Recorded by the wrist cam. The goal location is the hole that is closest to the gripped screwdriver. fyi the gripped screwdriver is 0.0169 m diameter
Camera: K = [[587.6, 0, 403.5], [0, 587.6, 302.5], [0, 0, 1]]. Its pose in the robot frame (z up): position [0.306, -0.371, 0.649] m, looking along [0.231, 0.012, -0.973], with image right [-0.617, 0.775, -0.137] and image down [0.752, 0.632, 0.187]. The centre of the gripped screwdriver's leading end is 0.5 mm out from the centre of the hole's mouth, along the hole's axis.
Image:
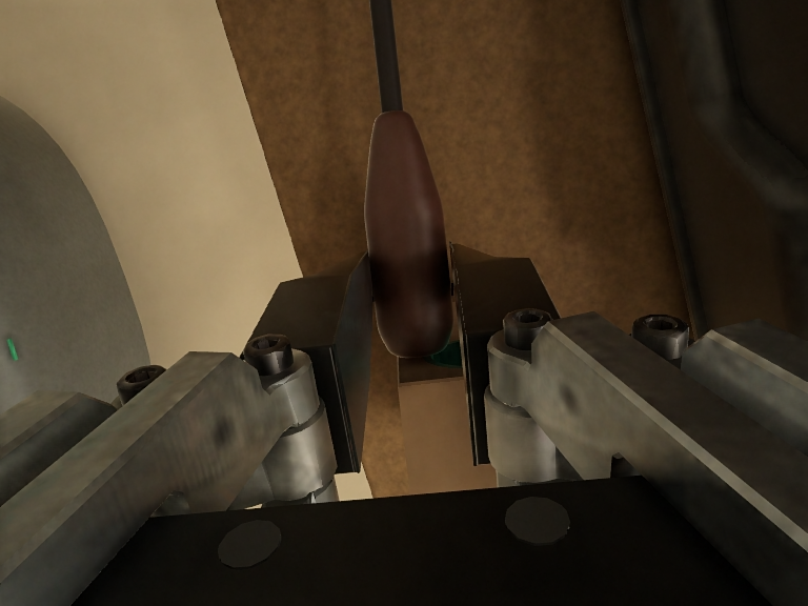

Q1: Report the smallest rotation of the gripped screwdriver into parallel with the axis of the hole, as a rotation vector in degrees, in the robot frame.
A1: [-2, 2, -1]
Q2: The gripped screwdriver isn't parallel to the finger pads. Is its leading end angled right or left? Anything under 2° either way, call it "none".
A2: none
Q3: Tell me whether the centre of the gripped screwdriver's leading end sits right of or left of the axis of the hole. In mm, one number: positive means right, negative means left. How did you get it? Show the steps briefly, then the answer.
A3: Leading end at (418, 353), hole at (480, 351)
Gap along the axis ≈ 0.5 mm
Pushed straight in, it lands at (419, 355)
Its miss has a component of 61.5 px left
Scale that way ≈ 4.56 px/mm
Offset = 61.5 / 4.56 = 13.5 mm
Answer: -13.5
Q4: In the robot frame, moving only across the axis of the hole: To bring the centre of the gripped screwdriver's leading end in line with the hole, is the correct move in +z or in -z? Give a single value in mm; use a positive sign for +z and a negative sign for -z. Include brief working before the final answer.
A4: Move right ≈ 13.5 mm, along [-0.70, 0.71, -0.09]
Move away from the camera ≈ -1.0 mm, along [0.06, -0.06, -1.00]
z: 13.5 × -0.09 + -1.0 × -1.0 = -0.2 mm
Answer: -0.2
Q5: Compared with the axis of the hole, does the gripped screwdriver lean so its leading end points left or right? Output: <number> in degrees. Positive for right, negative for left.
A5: 0
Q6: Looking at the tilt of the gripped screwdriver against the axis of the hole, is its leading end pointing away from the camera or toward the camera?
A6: Toward
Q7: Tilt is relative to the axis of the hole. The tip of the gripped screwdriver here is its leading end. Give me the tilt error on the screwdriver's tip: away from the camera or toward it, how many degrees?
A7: Toward the camera, 3°
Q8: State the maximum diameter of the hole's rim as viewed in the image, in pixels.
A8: 101 px
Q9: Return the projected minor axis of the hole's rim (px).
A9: 27 px
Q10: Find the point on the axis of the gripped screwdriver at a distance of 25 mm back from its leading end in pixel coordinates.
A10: (406, 240)
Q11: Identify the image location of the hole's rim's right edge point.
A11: (530, 346)
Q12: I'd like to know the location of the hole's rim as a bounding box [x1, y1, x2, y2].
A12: [430, 338, 531, 366]
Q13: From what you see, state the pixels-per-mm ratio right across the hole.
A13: 4.6
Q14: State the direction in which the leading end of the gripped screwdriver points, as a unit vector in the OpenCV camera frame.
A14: [0.11, 0.99, 0.12]
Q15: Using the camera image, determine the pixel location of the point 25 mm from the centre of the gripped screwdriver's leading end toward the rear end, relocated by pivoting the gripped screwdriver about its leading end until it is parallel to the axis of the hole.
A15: (406, 240)
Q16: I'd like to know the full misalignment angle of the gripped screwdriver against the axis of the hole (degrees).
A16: 3°
